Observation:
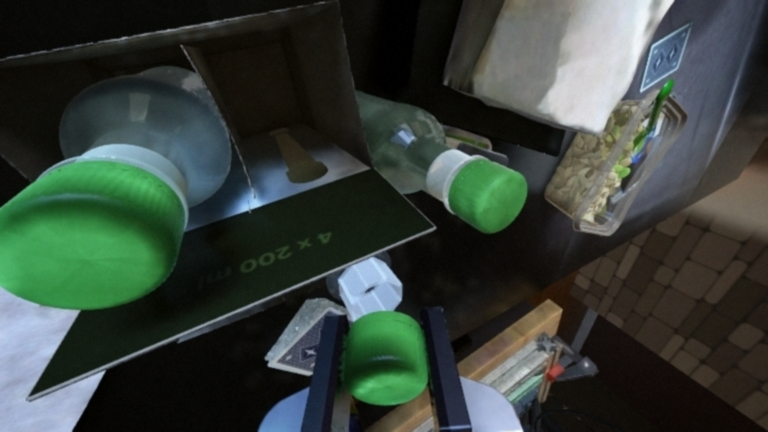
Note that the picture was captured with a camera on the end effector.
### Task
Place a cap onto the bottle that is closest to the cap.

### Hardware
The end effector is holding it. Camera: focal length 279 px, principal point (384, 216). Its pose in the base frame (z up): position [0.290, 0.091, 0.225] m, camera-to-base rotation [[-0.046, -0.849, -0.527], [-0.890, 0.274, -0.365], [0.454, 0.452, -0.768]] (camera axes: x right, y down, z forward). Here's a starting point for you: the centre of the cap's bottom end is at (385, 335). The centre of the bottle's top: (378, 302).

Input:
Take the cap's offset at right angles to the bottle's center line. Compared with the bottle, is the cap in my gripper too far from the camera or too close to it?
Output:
It's too far from the camera.
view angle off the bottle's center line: 53°
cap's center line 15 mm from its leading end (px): (386, 379)

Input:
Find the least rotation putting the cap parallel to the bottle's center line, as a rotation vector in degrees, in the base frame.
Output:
[26, -1, 0]
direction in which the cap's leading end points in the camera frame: [-0.01, -0.51, 0.86]
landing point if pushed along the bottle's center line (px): (378, 323)

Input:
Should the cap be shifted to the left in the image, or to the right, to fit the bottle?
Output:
It should be shifted to the right.

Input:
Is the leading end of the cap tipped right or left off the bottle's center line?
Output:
right

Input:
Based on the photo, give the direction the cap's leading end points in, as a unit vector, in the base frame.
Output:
[-0.02, -0.44, -0.90]
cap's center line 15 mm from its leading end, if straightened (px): (407, 373)
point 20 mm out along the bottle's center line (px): (408, 349)
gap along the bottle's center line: 5.8 mm
